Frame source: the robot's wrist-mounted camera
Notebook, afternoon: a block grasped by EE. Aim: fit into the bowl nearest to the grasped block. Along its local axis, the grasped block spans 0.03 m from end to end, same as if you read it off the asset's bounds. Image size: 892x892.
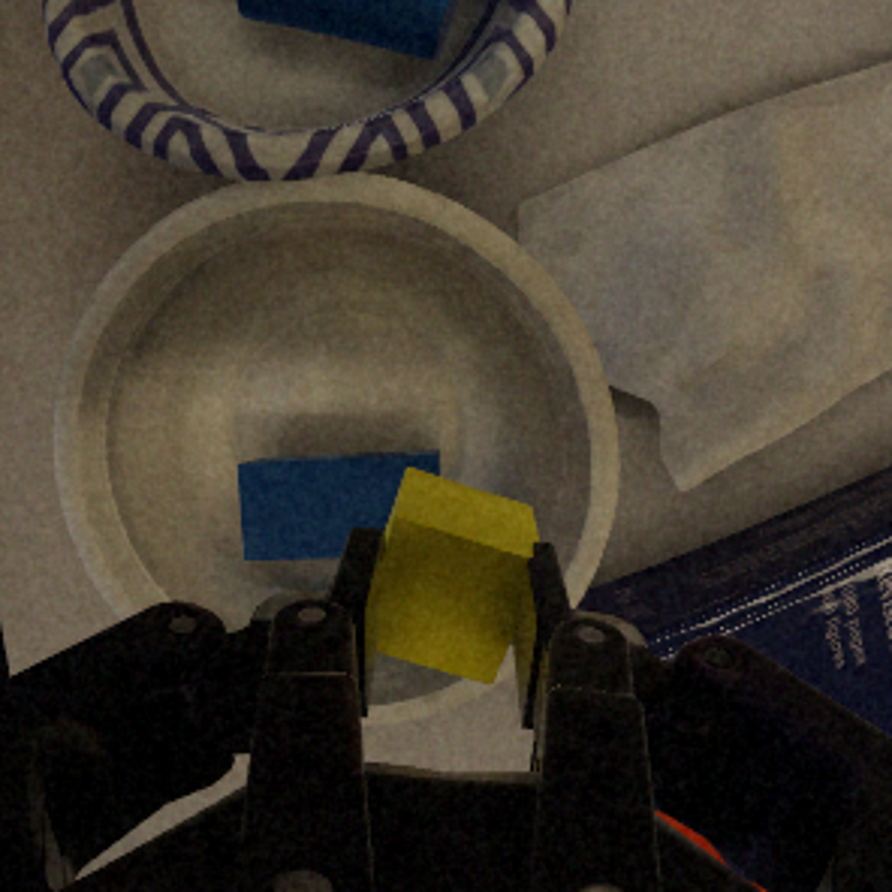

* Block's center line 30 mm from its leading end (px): [446, 605]
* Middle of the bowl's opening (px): [320, 478]
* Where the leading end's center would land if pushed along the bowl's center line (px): [449, 510]
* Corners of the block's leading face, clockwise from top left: [407, 464], [532, 505], [488, 615], [368, 578]
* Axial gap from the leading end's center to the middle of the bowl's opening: 23.2 mm
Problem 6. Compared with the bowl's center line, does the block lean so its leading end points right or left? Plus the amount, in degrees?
0 degrees
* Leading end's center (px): [449, 543]
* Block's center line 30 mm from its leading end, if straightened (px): [448, 600]
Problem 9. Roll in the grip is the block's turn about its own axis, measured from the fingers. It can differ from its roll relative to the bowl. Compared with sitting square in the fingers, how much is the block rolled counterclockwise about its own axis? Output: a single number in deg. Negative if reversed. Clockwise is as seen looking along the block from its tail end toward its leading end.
-15
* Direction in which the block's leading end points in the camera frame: [0.02, -0.29, 0.96]
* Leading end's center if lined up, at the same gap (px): [303, 507]
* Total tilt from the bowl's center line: 2 degrees
